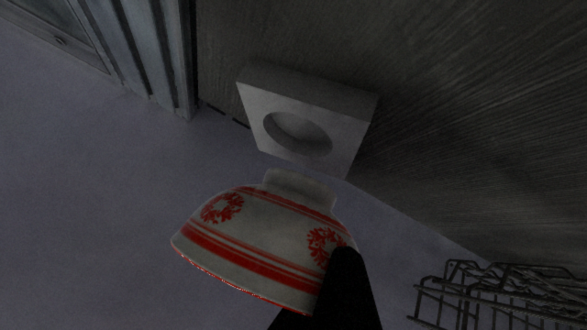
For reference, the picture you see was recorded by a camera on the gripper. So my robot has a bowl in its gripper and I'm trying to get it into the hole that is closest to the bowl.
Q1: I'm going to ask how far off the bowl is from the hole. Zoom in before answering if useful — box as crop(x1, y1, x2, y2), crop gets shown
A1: crop(190, 70, 450, 330)
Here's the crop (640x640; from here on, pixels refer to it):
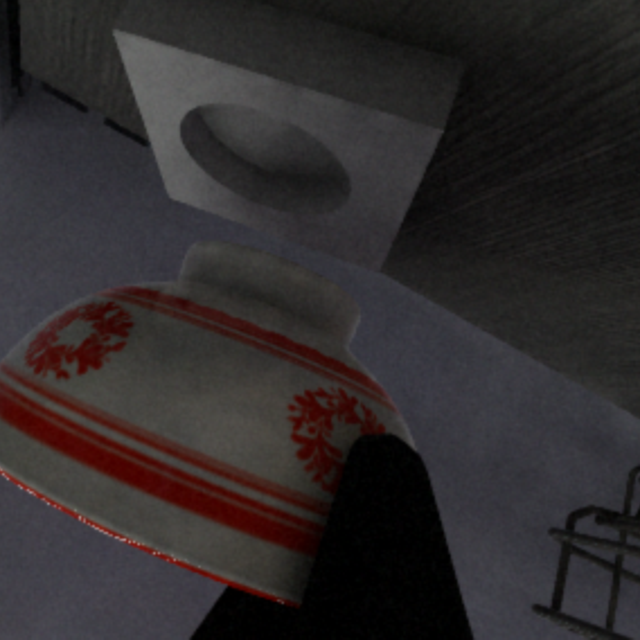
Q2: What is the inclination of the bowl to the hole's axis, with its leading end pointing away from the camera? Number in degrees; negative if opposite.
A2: -5
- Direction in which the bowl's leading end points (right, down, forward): [0.37, -0.89, 0.28]
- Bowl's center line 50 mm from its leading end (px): [203, 463]
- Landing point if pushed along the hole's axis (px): [314, 185]
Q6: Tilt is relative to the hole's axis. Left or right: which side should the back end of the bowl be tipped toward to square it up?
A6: Left
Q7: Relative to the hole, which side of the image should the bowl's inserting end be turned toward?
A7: Right
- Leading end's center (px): [275, 278]
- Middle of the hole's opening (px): [263, 164]
